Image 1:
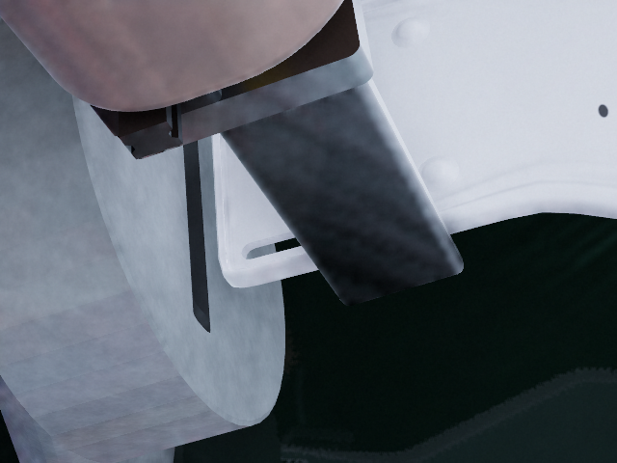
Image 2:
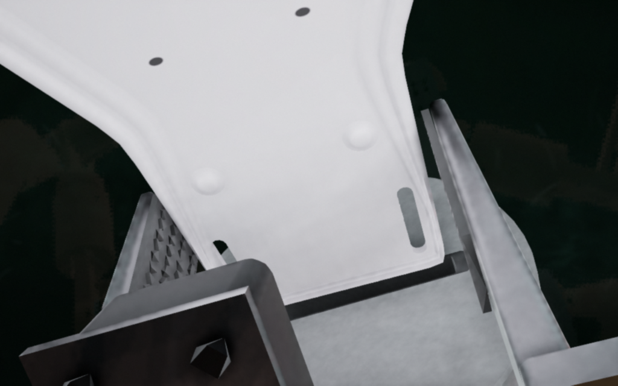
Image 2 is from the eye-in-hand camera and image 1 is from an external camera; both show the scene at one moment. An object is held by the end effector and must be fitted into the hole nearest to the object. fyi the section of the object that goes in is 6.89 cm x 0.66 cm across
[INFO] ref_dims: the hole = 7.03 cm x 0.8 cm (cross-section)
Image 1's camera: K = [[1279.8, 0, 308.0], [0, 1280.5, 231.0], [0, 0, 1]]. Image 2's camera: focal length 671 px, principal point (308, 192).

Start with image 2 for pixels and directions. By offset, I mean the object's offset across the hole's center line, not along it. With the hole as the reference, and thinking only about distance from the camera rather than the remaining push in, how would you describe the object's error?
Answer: Closer to the camera than the target
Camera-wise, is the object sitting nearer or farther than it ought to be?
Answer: nearer
